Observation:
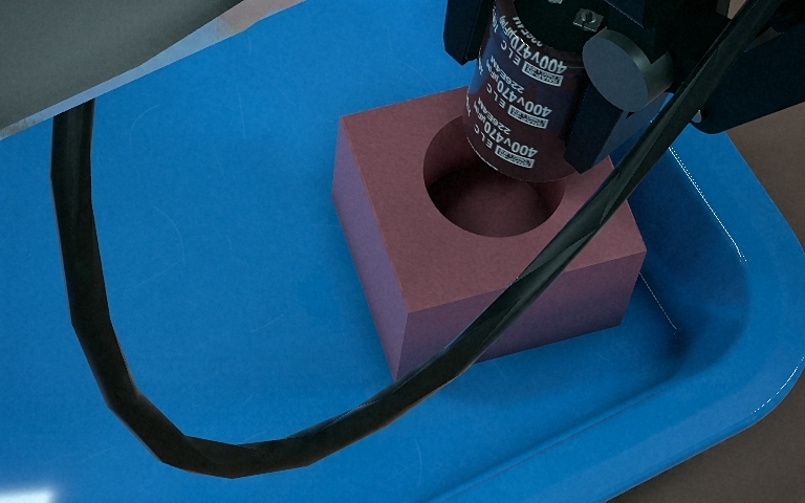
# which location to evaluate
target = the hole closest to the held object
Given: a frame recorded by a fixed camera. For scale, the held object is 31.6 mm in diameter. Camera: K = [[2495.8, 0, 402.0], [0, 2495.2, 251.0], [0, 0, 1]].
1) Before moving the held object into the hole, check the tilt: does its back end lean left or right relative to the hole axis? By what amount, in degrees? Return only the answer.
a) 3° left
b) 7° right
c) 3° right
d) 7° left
c

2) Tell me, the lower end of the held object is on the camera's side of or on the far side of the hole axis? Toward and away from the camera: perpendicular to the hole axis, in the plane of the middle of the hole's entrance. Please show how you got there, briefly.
Bottom at (530, 124), hole at (494, 172)
Gap along the axis ≈ 3.6 mm
Pushed straight in, it lands at (528, 132)
Its miss has a component of 47.0 px away from the camera
Scale that way ≈ 3.86 px/mm
Offset = 47.0 / 3.86 = 12.2 mm
Answer: Far side
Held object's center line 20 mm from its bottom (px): (547, 75)
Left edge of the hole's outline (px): (424, 156)
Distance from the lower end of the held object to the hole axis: 13.3 mm
